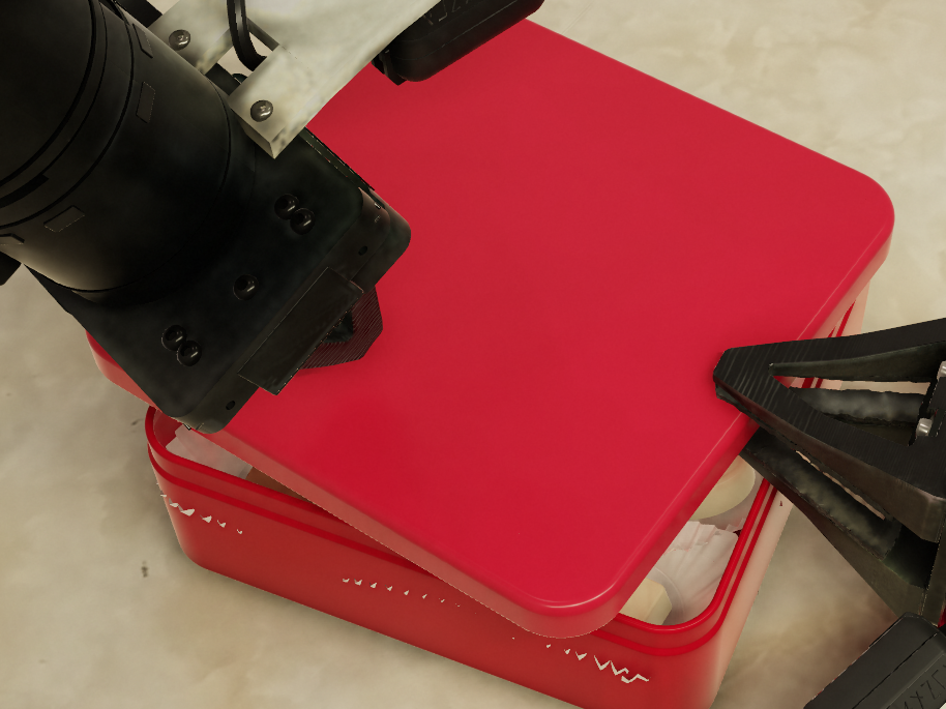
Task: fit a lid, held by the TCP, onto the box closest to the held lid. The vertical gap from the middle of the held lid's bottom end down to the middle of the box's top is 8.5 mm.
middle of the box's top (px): (527, 310)
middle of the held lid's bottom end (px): (501, 289)
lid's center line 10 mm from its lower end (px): (499, 268)
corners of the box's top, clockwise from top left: (392, 45), (892, 191), (701, 650), (121, 443)
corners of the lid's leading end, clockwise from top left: (66, 356), (441, 7), (912, 225), (580, 664)
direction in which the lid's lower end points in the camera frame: [0.00, 0.61, 0.79]
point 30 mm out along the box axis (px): (524, 247)
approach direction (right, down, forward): [-0.01, 0.60, 0.80]
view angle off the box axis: 39°
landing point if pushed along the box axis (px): (502, 306)
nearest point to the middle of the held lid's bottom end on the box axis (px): (527, 293)
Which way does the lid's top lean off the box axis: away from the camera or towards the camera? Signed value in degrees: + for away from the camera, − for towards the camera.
+1
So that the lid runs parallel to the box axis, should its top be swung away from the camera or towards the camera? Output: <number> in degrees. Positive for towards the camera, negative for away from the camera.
+1
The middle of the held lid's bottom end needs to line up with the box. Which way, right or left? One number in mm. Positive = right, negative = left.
+7.8
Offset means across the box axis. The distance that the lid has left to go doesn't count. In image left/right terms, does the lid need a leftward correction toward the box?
No
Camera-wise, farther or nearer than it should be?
Farther
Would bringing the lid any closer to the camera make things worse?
No
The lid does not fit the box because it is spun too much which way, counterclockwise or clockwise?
clockwise
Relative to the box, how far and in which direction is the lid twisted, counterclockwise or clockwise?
It's twisted 12° clockwise.
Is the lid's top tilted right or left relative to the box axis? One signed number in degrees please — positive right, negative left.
-1
